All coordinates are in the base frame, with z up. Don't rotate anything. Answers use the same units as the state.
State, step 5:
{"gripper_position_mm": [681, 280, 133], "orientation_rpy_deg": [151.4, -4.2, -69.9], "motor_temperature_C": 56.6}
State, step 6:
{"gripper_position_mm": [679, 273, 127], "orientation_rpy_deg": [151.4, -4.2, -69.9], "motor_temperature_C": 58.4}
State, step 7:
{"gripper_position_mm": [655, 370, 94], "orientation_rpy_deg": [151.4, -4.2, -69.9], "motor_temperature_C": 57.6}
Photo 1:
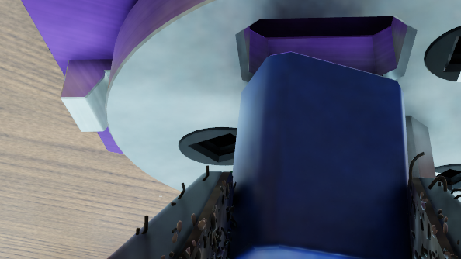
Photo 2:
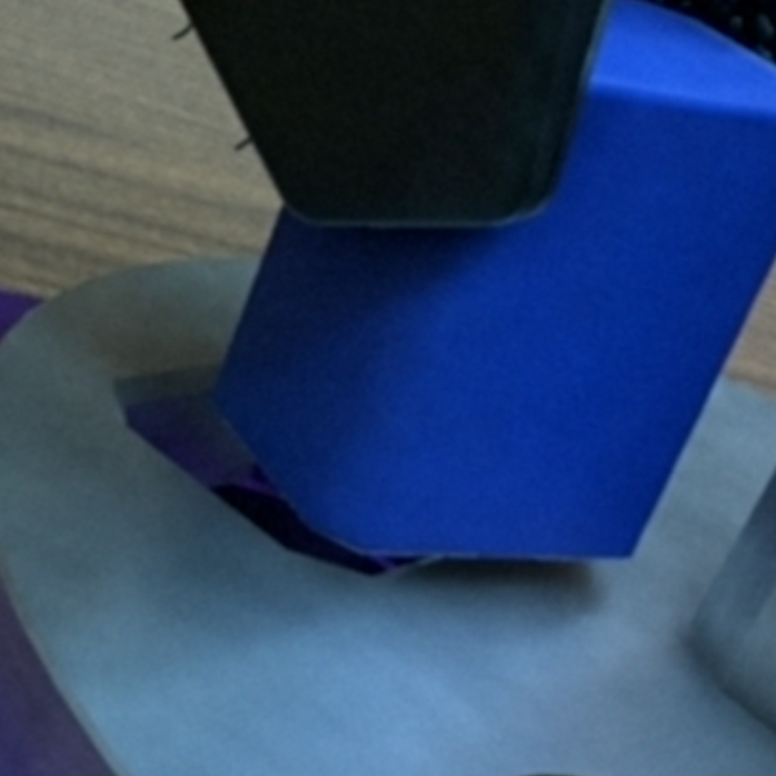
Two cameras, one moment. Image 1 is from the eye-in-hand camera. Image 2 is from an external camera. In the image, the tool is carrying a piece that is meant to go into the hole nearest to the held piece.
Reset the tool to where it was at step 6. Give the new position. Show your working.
Now at [655, 370, 94]
Move by [24, -97, 33]
x: 655 + 24 = 679
y: 370 - 97 = 273
z: 94 + 33 = 127
Answer: [679, 273, 127]
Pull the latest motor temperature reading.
57.6 C
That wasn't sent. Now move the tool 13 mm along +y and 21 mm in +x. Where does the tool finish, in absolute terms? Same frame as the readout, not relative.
[676, 383, 94]
